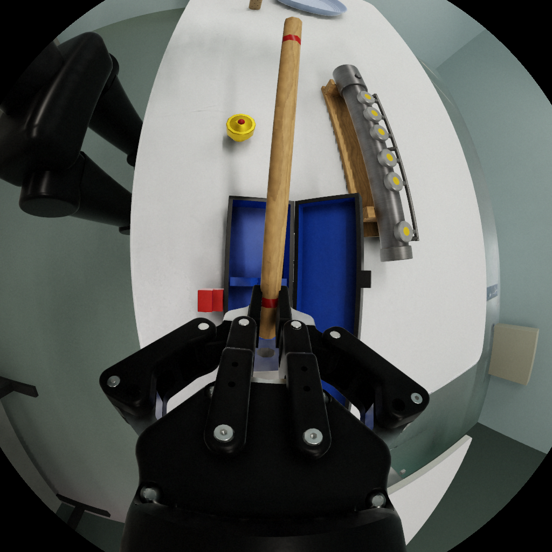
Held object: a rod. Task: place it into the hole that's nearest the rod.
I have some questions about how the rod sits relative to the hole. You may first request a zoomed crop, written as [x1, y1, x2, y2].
[200, 240, 320, 360]
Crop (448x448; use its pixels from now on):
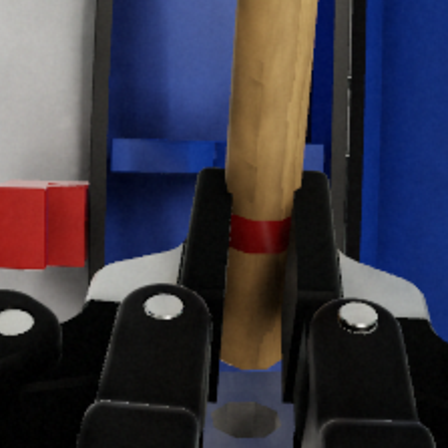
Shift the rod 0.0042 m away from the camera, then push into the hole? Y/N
No. Tilt the rod's tail end 3.5 degrees away from the camera, pivoting on its leading end. Then make that move, and push it straight in.
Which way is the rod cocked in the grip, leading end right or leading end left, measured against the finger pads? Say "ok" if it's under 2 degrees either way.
ok
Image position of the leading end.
[249, 354]
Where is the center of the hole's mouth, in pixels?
[246, 419]
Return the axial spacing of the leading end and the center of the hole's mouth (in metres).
0.0168 m
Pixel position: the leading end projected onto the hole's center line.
[250, 344]
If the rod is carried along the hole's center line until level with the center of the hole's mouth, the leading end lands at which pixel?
[244, 430]
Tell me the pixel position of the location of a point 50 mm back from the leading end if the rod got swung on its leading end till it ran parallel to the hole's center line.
[266, 80]
